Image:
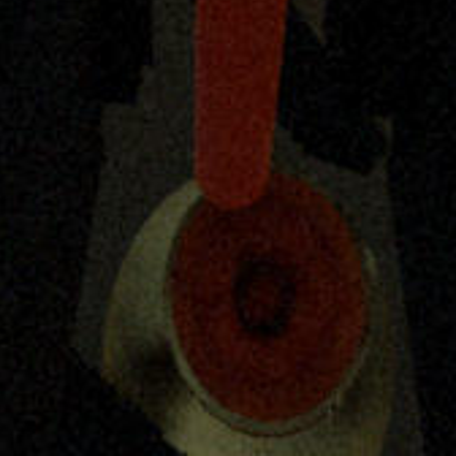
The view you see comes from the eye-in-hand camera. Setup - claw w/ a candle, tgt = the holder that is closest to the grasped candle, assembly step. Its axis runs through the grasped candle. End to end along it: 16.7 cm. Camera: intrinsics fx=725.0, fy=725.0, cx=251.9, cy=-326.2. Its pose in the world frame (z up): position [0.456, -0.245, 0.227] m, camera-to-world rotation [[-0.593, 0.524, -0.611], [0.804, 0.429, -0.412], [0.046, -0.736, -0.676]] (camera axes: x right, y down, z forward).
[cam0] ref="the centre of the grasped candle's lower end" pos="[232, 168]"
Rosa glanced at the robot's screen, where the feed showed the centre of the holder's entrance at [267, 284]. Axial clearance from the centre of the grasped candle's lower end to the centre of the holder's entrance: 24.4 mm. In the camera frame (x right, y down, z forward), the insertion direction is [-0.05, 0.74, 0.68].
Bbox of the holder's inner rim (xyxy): [175, 175, 360, 416]
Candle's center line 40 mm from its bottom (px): [240, 9]
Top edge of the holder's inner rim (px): [266, 174]
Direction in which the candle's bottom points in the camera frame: [-0.04, 0.85, 0.52]
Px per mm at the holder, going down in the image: 7.8
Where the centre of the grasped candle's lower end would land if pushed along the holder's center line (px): [228, 206]
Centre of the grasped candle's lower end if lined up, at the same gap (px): [278, 256]
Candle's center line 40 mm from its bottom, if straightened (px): [241, 74]
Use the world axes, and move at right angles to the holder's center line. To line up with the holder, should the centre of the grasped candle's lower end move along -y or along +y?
+y
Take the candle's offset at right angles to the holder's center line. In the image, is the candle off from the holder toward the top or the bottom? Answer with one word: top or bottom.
top
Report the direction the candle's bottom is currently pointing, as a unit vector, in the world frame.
[0.15, 0.12, -0.98]
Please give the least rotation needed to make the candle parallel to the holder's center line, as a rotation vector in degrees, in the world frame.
[-7, 9, 0]
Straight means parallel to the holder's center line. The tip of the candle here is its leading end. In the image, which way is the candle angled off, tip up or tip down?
Tip down
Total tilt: 11°
